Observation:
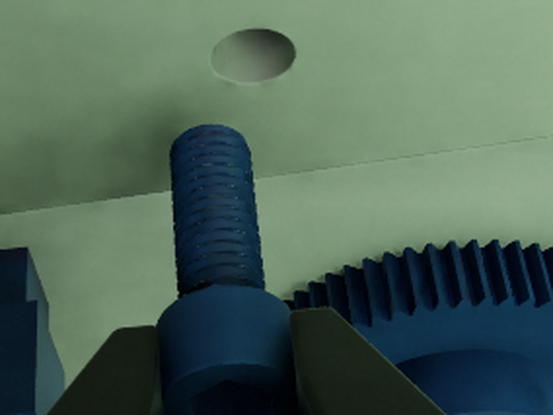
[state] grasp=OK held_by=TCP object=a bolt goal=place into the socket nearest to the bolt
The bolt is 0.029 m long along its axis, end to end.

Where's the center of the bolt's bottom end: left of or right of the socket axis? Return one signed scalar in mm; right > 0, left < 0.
-5.5

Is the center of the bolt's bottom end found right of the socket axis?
no

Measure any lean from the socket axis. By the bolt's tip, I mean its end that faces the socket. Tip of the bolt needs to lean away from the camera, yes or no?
No

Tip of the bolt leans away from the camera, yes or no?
Yes
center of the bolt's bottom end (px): (209, 151)
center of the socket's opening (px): (253, 57)
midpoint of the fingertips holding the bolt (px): (238, 346)
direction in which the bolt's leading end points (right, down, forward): [-0.08, -0.64, 0.76]
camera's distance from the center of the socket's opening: 15.0 cm
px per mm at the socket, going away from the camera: 6.0
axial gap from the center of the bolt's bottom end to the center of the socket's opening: 11.9 mm
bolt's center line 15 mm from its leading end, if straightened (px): (221, 281)
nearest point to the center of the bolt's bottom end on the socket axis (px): (263, 147)
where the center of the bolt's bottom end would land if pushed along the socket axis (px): (202, 60)
